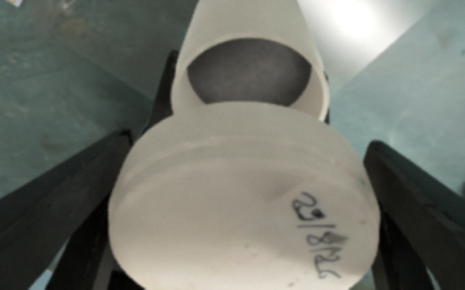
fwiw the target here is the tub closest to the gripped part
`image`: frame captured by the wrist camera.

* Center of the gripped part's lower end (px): [243, 191]
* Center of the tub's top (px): [249, 103]
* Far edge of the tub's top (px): [250, 162]
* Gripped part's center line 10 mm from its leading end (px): [242, 229]
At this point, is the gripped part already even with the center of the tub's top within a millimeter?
No
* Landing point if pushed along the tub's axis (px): [243, 113]
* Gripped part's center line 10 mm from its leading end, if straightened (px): [243, 226]
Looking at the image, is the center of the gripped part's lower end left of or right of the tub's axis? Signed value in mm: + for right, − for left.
-2
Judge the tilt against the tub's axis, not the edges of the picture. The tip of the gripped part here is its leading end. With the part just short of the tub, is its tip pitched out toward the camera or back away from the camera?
Out toward the camera
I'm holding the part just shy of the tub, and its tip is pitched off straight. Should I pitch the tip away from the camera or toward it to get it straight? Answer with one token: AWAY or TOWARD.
AWAY
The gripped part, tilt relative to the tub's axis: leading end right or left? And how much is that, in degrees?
1° right
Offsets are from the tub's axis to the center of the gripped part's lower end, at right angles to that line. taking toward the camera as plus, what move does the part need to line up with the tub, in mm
+4 mm
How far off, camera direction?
4 mm too far from the camera.
